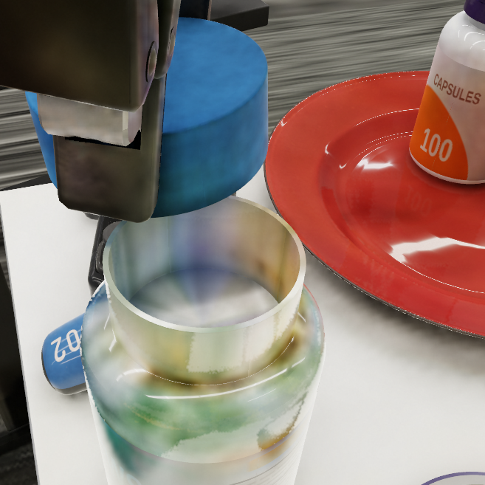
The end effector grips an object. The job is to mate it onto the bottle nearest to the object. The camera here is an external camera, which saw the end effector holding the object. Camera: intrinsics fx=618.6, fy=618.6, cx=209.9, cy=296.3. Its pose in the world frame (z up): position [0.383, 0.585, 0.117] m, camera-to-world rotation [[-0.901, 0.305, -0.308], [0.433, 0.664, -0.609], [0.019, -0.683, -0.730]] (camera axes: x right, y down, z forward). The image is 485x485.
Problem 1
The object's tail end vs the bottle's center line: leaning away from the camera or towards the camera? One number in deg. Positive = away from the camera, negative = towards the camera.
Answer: -0.4
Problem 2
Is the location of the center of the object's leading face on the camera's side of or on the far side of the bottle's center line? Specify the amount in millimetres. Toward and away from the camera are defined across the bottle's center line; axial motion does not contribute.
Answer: Far side, 27.4 mm
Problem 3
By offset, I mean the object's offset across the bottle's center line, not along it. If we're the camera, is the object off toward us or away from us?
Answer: away from us
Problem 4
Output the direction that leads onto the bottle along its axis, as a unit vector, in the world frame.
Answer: [0.00, 0.00, -1.00]
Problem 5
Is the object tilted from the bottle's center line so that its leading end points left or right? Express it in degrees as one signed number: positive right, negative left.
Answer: 4.6
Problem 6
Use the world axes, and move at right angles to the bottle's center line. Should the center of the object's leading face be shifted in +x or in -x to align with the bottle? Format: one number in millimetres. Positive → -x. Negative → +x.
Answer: 0.1
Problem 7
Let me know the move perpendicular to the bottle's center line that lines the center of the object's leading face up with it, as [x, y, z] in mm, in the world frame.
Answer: [-0.1, 29.8, 0.0]
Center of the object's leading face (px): x=157, y=146
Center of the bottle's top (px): x=204, y=254
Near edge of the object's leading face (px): x=156, y=218
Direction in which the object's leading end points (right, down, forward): [0.06, 0.67, 0.74]
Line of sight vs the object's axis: 56.6°
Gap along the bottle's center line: 14.6 mm
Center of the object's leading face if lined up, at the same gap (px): x=205, y=210
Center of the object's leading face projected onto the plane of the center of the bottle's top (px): x=159, y=190
